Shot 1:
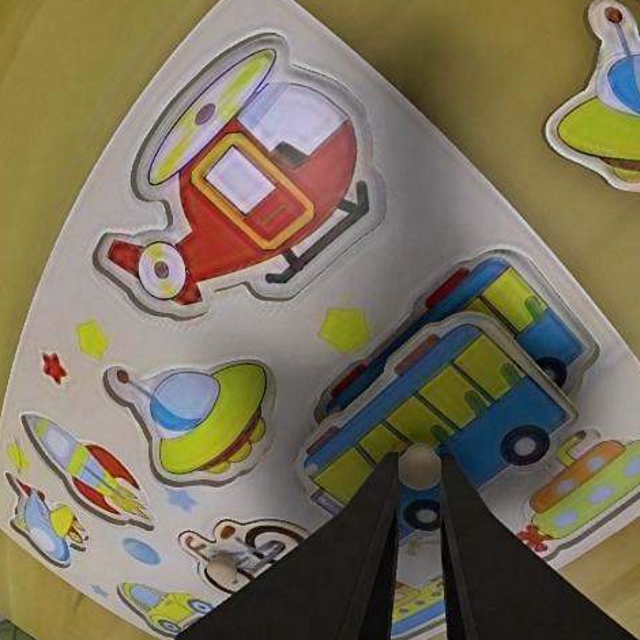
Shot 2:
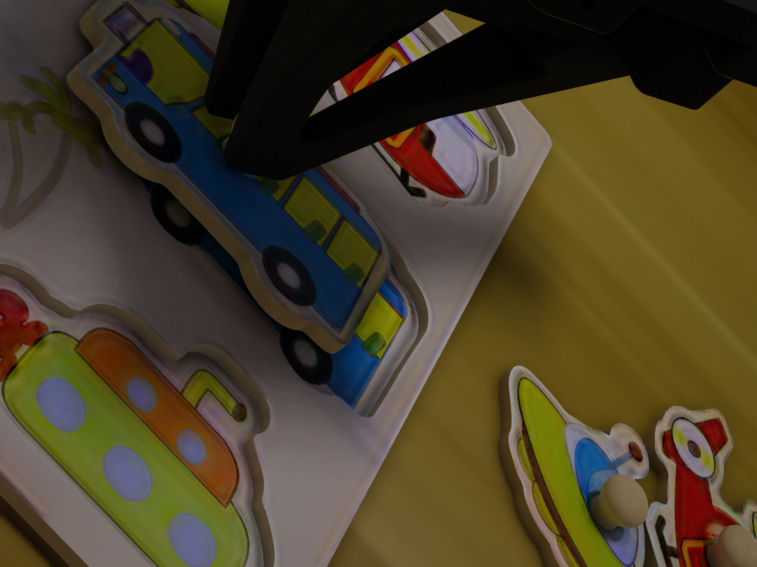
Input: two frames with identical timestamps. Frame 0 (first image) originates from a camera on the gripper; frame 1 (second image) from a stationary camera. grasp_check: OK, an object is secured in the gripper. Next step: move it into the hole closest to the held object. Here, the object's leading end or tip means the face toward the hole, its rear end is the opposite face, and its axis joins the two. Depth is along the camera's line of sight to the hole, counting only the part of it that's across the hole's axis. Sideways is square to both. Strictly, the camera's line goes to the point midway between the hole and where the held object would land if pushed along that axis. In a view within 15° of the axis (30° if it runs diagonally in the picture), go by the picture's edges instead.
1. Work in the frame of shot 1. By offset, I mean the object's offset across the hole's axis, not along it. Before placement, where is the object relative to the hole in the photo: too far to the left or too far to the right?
It's too far to the left.

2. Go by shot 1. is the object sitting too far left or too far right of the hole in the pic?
too far left

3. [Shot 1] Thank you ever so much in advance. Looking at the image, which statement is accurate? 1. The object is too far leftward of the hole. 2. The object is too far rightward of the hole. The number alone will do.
1

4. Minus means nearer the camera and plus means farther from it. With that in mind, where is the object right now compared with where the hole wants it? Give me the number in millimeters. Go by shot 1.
+13.0 mm

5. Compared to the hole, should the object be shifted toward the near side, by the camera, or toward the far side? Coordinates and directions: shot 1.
Toward the near side, 13.0 mm.

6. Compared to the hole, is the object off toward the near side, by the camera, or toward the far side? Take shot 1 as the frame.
Toward the far side, 13.0 mm.

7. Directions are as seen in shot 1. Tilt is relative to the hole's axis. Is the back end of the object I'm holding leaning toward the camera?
Yes.

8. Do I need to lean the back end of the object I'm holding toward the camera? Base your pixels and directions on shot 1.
No.

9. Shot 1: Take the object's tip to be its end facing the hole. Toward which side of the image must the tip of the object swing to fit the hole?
Left
